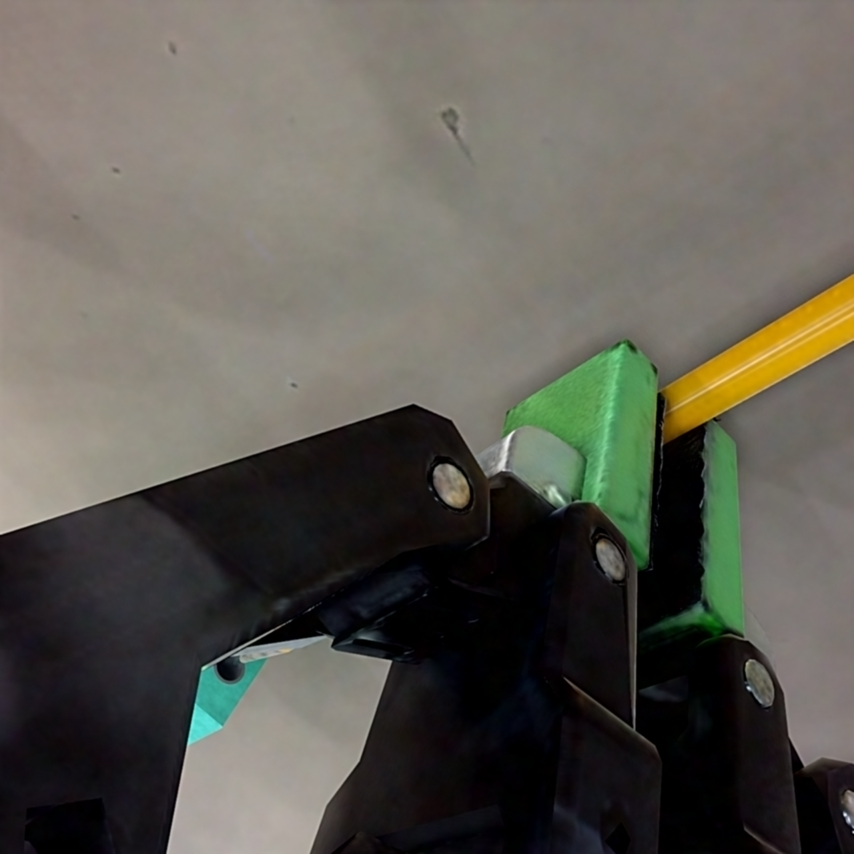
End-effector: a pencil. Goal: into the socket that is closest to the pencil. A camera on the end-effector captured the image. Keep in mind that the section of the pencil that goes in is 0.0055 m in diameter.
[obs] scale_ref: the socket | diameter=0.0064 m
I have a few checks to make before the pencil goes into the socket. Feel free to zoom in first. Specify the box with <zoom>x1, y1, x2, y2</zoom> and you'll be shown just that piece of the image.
<zoom>160, 620, 260, 720</zoom>
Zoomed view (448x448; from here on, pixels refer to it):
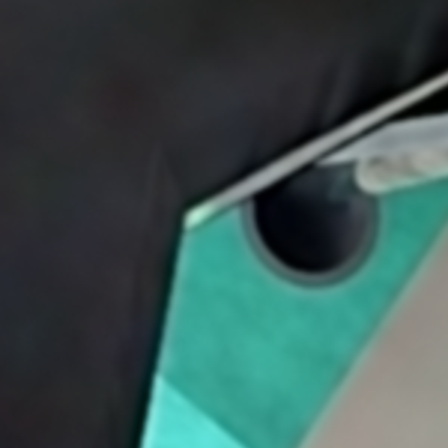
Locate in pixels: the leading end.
[331, 197]
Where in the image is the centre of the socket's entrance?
[310, 211]
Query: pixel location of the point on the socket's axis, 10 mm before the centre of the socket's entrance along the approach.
[404, 156]
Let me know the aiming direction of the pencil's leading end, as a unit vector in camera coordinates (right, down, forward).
[-0.64, 0.45, 0.62]
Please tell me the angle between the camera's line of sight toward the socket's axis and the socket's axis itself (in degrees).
30.4
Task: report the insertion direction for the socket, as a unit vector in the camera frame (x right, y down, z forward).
[-0.60, 0.44, 0.66]
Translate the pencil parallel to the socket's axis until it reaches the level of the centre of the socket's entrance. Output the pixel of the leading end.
[305, 213]
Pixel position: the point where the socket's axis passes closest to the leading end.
[337, 195]
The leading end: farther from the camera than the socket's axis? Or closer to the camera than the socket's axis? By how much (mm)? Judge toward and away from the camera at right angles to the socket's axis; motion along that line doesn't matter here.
0 mm
